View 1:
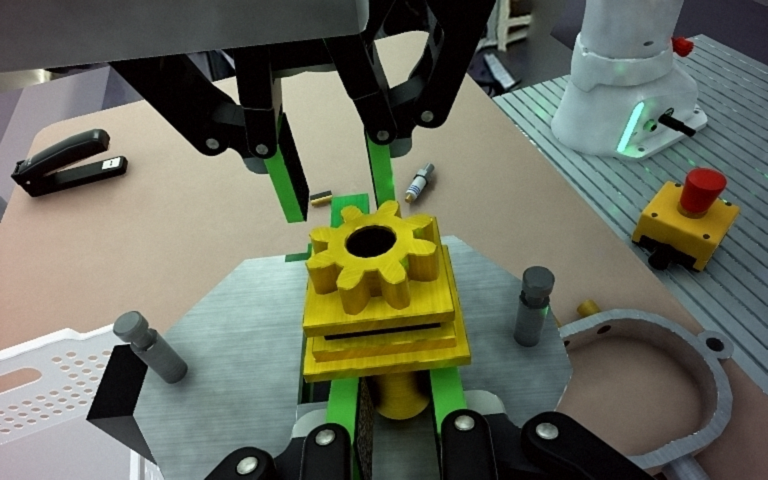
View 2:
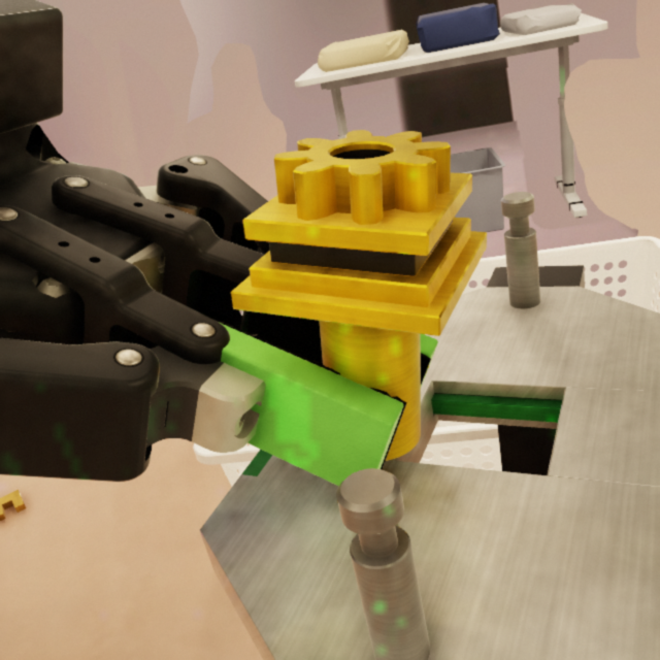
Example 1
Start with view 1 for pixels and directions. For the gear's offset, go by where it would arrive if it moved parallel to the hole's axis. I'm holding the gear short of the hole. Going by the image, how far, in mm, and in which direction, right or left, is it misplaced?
15 mm, right
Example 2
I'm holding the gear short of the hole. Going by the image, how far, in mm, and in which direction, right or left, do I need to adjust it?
15 mm, left
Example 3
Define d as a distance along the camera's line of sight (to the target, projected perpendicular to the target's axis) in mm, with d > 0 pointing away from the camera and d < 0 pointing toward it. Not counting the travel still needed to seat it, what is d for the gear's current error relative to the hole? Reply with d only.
-25
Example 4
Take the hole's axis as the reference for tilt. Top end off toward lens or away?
away
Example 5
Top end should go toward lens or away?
toward
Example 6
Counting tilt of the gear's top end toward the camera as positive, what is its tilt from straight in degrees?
-7.3°
